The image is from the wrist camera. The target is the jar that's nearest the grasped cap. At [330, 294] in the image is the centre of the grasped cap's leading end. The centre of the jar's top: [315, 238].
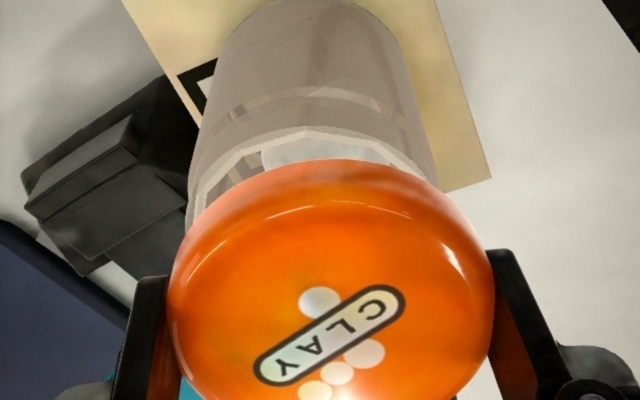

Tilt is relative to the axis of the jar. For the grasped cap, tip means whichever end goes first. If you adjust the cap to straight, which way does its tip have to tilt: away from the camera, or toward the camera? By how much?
Toward the camera, 5 degrees
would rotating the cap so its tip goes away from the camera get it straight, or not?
no
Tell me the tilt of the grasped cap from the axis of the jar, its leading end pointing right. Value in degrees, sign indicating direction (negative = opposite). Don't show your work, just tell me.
-1
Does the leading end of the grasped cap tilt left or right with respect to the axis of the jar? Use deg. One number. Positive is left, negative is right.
+1
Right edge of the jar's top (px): [439, 234]
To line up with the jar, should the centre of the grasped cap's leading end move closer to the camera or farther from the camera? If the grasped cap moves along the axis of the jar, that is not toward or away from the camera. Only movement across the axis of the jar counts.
Farther
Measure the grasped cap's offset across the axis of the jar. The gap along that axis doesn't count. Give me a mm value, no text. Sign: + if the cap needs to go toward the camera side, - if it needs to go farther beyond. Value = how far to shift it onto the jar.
-2.4
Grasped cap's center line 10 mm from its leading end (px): [332, 324]
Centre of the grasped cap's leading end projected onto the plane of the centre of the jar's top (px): [327, 230]
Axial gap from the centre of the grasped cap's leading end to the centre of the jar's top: 23.4 mm
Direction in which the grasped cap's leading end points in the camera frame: [-0.04, -0.53, 0.85]
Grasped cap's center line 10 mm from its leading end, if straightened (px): [331, 327]
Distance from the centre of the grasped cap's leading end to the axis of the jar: 4.1 mm
